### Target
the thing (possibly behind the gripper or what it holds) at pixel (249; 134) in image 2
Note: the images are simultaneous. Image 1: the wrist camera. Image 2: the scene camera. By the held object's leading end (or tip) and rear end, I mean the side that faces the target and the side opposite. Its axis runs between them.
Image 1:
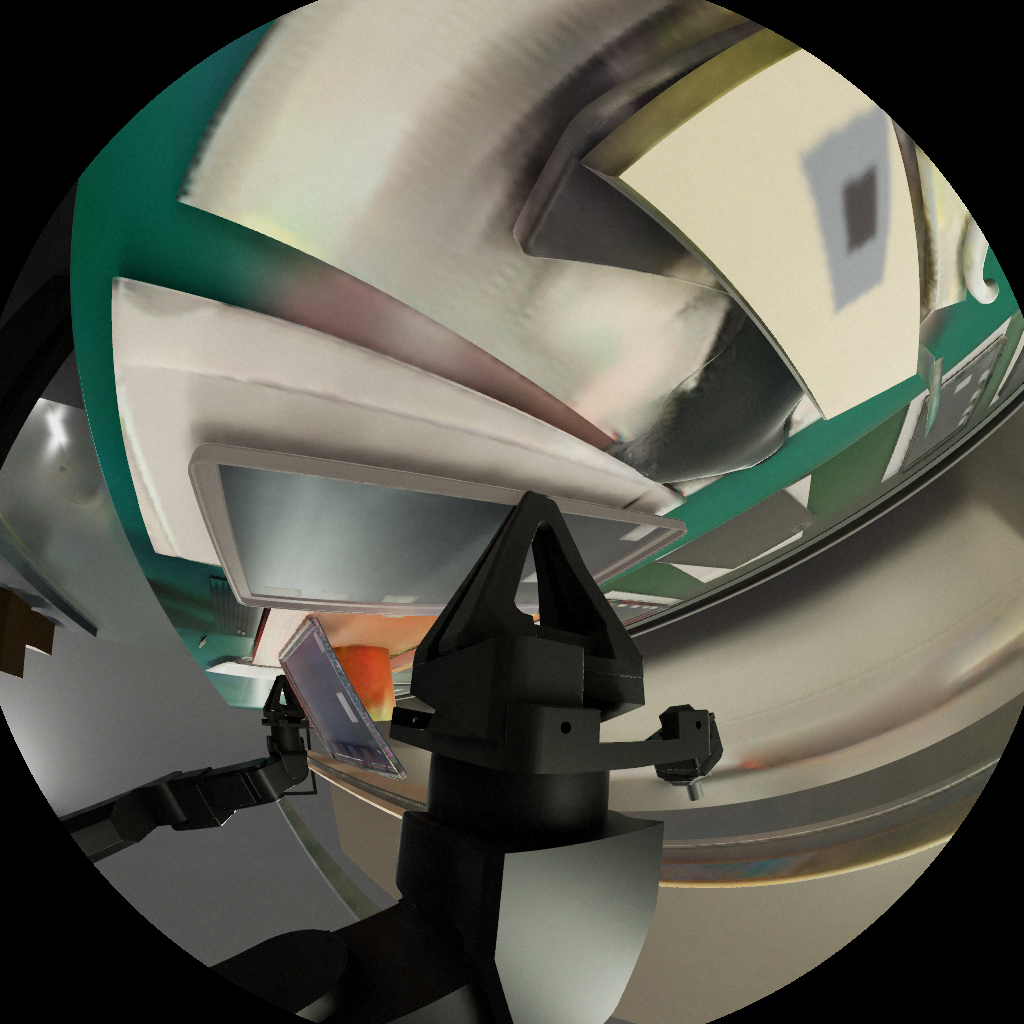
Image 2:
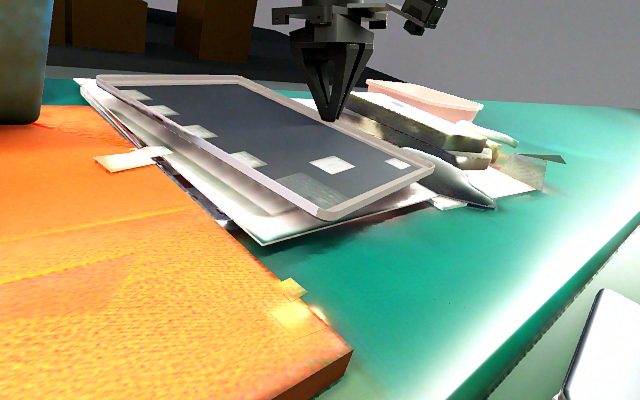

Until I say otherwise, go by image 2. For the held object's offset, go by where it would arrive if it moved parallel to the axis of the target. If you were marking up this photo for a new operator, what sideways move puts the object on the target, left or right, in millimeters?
Left, 14 mm
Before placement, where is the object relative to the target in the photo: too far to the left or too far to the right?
It's too far to the right.
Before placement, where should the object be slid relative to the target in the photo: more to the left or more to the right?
It should be slid more to the left.
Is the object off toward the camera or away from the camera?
toward the camera
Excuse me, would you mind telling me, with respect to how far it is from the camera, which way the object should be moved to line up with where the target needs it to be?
Farther from the camera
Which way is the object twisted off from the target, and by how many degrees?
Counterclockwise, 9°
